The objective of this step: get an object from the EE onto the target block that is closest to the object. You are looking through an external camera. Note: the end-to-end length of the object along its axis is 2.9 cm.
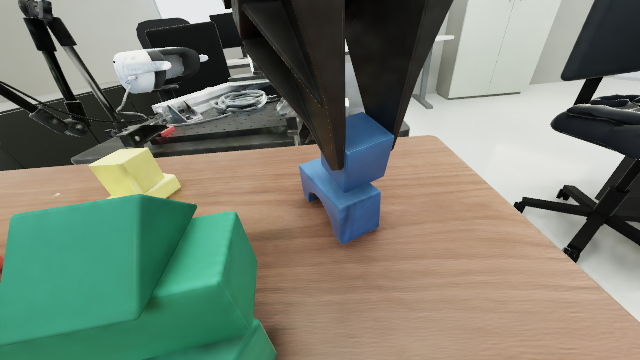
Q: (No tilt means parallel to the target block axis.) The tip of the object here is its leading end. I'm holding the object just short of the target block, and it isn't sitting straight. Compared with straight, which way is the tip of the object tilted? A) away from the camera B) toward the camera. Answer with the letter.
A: A

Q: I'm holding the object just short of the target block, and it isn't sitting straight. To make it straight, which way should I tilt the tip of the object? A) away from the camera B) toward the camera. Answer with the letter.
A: B

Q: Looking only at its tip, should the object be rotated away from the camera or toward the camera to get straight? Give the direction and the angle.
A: Toward the camera, 13.7°

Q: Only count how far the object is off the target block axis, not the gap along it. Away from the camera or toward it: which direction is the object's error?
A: Toward the camera.

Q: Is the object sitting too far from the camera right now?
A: No

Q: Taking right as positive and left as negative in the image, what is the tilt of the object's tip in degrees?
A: -5.0°

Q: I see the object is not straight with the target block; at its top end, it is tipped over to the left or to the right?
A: It is tipped to the right.

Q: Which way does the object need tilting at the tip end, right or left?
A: Right

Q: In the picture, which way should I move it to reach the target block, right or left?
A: left

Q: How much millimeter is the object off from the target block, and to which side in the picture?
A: 11 mm to the right
